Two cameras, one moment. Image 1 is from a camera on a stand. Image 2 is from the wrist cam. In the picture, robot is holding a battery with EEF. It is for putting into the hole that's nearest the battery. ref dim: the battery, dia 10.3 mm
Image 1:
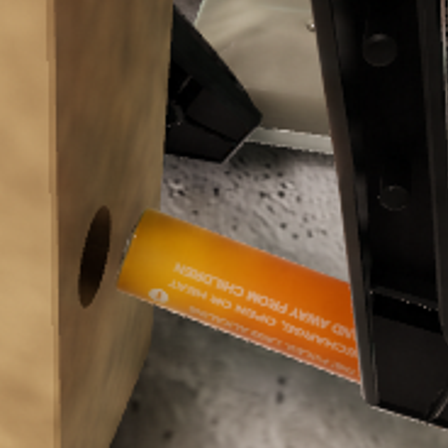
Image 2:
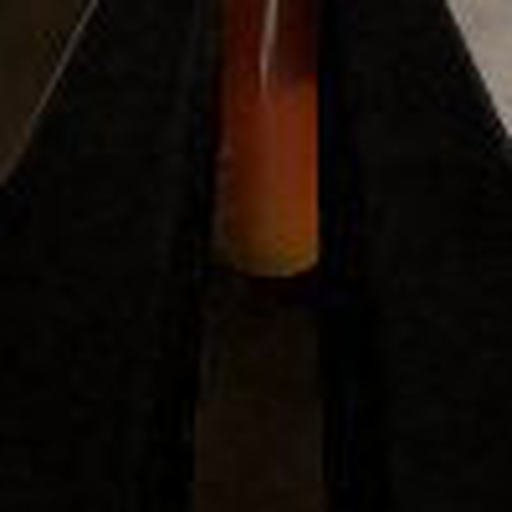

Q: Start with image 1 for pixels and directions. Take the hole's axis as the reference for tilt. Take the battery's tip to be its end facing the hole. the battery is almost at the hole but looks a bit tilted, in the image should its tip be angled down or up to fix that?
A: its tip should be angled down.
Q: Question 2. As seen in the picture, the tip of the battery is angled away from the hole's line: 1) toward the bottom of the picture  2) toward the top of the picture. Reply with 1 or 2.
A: 2
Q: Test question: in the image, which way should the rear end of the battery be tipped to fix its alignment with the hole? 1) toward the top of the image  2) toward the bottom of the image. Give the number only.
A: 1
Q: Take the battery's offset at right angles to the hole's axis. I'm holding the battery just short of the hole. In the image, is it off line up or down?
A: up
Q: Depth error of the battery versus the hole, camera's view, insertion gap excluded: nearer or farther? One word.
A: farther
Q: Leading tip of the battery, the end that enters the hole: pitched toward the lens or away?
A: Toward the lens
